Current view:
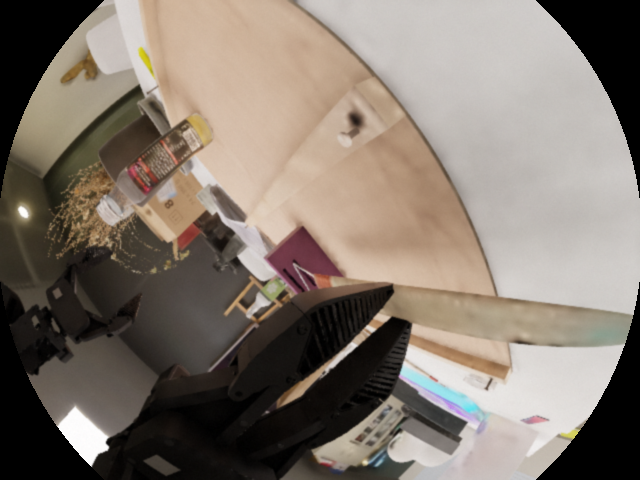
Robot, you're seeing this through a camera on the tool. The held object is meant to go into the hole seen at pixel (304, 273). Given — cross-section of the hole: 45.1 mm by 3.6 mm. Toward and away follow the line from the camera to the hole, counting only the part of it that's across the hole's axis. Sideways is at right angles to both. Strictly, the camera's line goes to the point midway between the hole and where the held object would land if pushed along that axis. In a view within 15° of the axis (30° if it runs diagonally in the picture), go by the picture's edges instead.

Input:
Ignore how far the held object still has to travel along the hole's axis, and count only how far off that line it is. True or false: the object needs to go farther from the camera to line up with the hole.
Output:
True

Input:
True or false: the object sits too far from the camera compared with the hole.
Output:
False

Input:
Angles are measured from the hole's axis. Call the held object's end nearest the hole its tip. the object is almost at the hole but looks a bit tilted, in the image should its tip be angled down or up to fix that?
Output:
its tip should be angled up.

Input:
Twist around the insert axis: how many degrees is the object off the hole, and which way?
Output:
10.6°, clockwise

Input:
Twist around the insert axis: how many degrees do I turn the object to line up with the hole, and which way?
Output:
10.6°, counterclockwise

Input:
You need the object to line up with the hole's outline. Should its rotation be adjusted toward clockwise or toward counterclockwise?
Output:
It should be adjusted toward counterclockwise.

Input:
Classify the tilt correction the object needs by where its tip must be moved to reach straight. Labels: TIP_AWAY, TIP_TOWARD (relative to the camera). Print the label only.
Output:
TIP_TOWARD

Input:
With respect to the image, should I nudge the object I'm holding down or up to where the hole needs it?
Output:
up

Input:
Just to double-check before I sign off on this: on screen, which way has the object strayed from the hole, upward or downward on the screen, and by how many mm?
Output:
Downward, 7 mm
